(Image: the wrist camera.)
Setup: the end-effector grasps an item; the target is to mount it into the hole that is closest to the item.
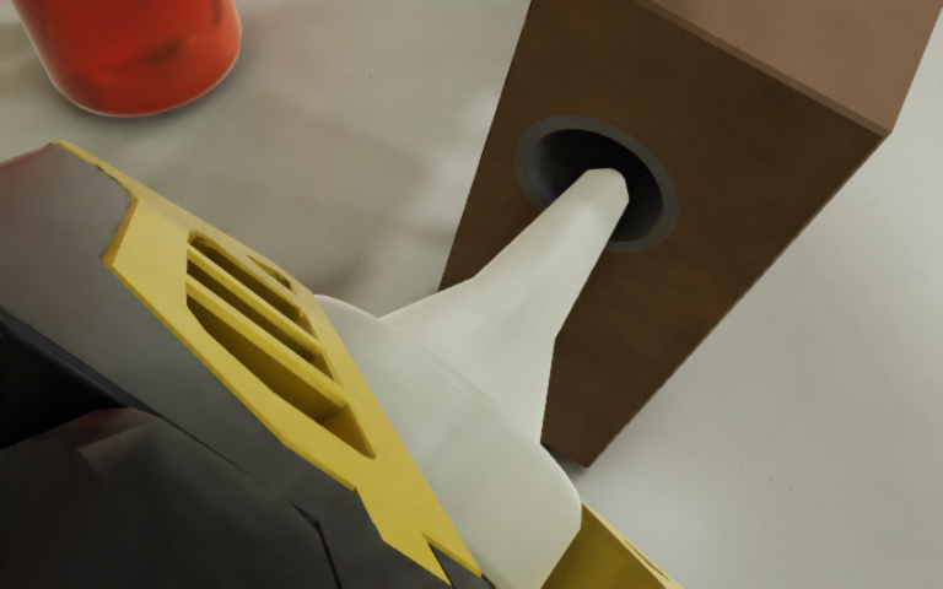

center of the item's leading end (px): (614, 177)
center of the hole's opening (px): (593, 187)
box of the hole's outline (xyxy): [528, 128, 662, 241]
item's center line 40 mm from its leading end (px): (420, 431)
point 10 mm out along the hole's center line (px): (560, 240)

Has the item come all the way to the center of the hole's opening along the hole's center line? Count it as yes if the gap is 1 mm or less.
yes
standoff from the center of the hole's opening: 0.7 mm
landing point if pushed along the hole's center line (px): (617, 173)
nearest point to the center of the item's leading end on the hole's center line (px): (591, 191)

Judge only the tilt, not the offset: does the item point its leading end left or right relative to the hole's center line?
right

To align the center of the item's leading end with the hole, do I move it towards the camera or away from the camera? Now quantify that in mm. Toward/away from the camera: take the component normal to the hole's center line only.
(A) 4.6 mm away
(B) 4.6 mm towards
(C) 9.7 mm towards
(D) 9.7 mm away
A

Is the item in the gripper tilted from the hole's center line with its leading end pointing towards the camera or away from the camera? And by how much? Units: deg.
towards, 12 deg

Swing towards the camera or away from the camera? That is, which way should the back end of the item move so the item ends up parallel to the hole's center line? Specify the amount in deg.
towards, 12 deg

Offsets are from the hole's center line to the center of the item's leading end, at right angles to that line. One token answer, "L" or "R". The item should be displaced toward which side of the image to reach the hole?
L

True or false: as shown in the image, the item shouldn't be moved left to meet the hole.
False
